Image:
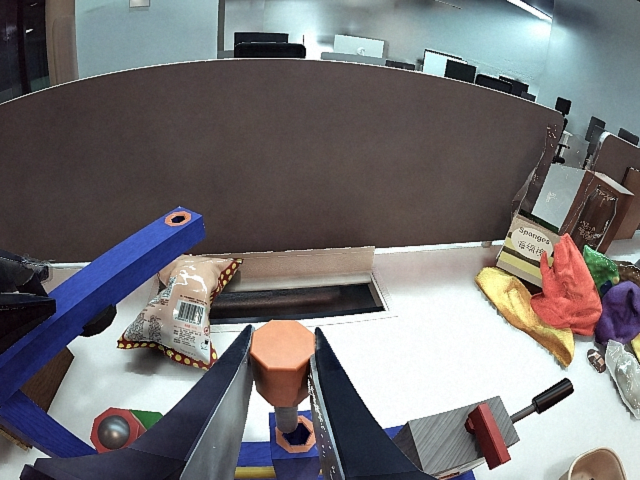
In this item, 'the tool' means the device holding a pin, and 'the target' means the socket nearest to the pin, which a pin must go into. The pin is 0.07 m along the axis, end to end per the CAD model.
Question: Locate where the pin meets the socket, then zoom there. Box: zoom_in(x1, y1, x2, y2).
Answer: zoom_in(230, 380, 330, 480)
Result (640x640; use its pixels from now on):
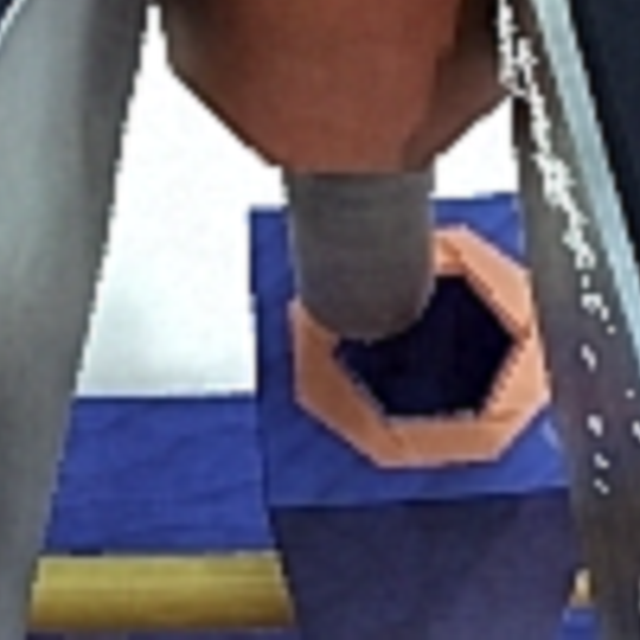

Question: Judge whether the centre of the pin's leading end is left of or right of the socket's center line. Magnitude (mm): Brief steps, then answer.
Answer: Bottom at [365, 304], socket at [425, 344]
Gap along the axis ≈ 4.0 mm
Pushed straight in, it lands at [366, 320]
Its miss has a component of 59.3 px left
Scale that way ≈ 13.15 px/mm
Offset = 59.3 / 13.15 = 4.5 mm
Answer: 4.5 mm left

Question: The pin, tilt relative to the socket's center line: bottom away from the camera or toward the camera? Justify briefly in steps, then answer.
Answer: If it were straight, the pin would be seen about 20° from end-on
It's seen about 22° from end-on
Its top leans 22 - 20 = 2° away from the camera, so its bottom points toward the camera
Answer: toward

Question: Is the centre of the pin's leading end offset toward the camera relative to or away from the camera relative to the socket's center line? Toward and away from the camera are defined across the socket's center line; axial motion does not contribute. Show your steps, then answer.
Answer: Bottom at [365, 304], socket at [425, 344]
Gap along the axis ≈ 4.0 mm
Pushed straight in, it lands at [366, 320]
Its miss has a component of 23.1 px away from the camera
Scale that way ≈ 11.66 px/mm
Offset = 23.1 / 11.66 = 2.0 mm
Answer: away
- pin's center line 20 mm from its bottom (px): [359, 197]
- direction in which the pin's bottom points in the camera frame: [-0.06, 0.83, 0.55]
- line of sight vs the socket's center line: 19 degrees
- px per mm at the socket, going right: 13.2
